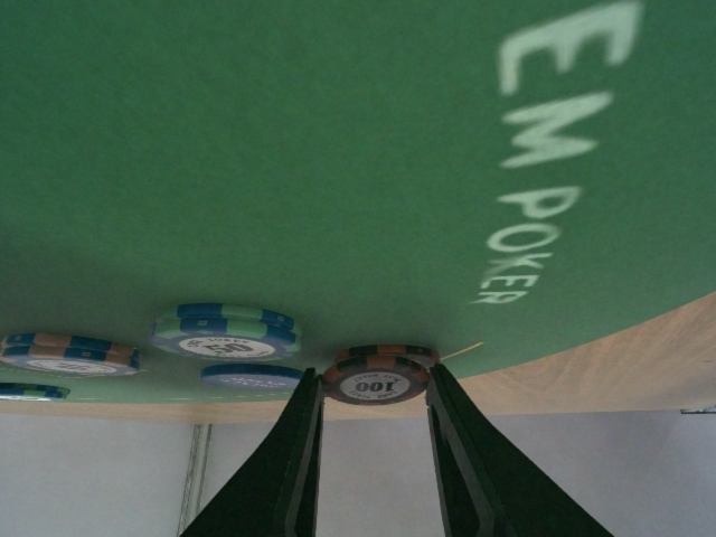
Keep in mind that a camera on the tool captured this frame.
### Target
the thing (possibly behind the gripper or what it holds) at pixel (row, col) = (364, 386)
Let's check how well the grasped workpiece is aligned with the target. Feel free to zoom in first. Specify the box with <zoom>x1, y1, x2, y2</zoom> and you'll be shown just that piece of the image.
<zoom>250, 260, 460, 470</zoom>
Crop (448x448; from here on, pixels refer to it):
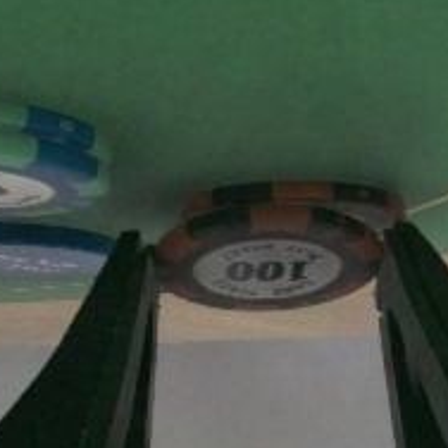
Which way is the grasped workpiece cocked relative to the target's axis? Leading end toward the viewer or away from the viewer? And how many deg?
away, 15°
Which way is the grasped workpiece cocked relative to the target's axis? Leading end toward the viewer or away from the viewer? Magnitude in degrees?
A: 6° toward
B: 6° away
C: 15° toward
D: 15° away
D
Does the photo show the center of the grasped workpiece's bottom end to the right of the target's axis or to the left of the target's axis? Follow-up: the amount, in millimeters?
left, 5 mm
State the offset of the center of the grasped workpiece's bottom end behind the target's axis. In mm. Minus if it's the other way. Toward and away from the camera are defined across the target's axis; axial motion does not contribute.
0
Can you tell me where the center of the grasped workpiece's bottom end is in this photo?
(266, 253)
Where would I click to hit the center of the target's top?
(292, 223)
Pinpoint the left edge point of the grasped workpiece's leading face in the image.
(153, 258)
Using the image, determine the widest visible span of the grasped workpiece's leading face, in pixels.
229 px
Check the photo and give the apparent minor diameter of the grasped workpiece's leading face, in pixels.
95 px
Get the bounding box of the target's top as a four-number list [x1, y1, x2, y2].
[180, 199, 404, 243]
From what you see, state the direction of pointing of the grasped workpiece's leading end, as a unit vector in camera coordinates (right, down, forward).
[-0.02, -0.77, 0.64]
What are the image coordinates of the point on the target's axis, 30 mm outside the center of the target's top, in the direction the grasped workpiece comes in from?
(298, 411)
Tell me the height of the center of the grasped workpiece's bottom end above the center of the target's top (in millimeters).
5 mm
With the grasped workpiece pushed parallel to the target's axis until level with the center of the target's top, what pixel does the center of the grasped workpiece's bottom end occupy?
(266, 223)
